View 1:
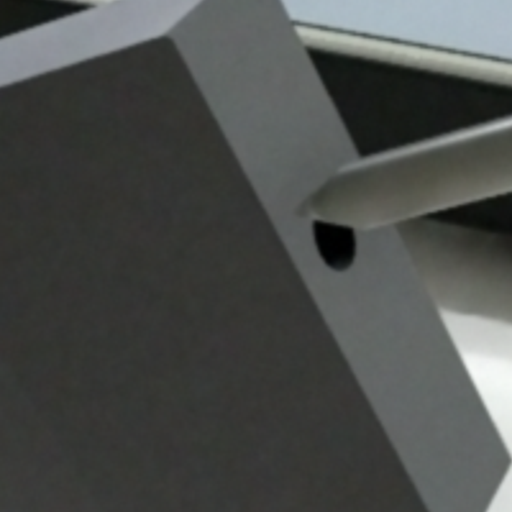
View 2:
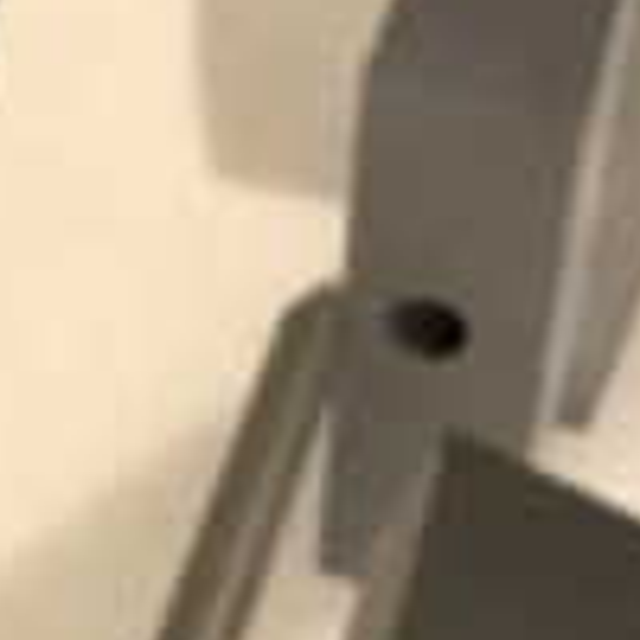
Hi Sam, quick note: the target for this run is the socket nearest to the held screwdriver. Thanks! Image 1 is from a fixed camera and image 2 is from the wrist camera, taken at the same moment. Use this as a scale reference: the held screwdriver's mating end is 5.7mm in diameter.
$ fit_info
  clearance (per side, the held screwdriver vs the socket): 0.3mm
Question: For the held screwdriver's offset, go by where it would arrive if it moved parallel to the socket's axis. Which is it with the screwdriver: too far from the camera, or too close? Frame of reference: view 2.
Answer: Too close to the camera, 5 mm.

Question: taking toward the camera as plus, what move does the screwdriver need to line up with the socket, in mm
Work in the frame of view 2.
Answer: -5 mm

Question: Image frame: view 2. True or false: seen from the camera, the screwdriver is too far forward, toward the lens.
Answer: True

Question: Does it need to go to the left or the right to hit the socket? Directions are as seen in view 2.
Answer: right

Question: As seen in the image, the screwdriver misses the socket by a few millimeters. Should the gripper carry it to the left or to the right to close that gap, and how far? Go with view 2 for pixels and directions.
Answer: To the right, 8 mm
